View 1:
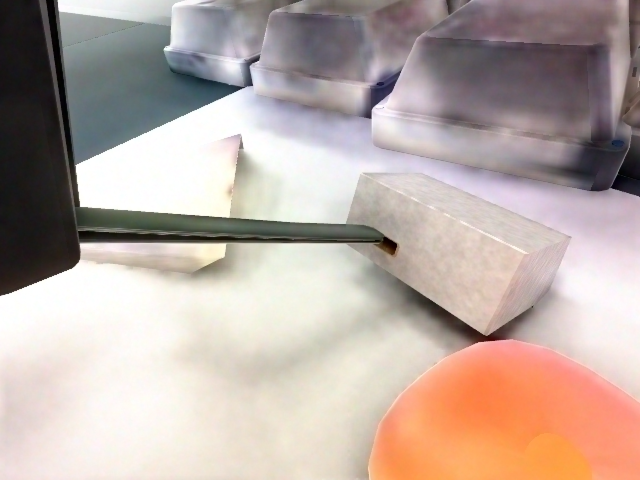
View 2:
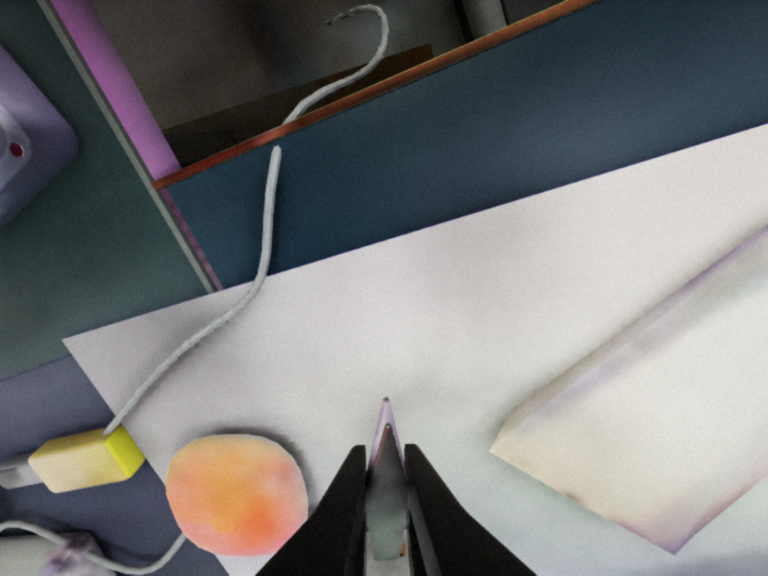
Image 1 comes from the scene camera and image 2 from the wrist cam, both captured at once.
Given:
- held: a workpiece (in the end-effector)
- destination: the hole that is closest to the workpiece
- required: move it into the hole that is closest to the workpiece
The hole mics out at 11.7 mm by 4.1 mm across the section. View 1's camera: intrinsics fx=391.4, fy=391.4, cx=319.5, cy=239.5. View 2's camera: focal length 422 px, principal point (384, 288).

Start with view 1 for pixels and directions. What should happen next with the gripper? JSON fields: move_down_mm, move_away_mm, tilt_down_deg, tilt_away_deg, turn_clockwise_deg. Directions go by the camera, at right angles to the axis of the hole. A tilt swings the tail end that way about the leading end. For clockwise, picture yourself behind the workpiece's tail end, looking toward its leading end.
{"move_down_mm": 2.1, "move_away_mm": 1.7, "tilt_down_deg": 10, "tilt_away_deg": -12, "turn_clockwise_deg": 4}
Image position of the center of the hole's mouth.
(380, 241)
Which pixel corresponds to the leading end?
(377, 234)
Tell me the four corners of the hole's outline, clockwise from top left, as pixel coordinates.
(368, 226), (398, 244), (393, 256), (364, 238)
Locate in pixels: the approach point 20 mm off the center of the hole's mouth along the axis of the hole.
(334, 249)
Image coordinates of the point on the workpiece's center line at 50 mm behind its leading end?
(203, 227)
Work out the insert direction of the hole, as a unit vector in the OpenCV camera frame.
[0.72, -0.12, 0.68]
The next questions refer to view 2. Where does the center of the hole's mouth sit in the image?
(388, 551)
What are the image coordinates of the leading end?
(386, 557)
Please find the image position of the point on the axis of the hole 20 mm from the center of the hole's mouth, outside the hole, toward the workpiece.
(374, 539)
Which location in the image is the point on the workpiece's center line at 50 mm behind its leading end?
(386, 527)
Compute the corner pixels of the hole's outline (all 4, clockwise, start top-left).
(374, 546), (403, 544), (403, 556), (374, 557)
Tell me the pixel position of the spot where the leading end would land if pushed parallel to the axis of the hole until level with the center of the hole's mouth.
(388, 559)
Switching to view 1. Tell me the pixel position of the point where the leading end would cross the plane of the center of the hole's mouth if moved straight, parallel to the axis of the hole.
(384, 233)
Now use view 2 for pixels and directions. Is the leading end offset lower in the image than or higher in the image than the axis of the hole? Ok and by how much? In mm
lower, 2.8 mm
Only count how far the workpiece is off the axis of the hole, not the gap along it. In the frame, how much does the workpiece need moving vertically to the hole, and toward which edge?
2.8 mm, toward the top edge
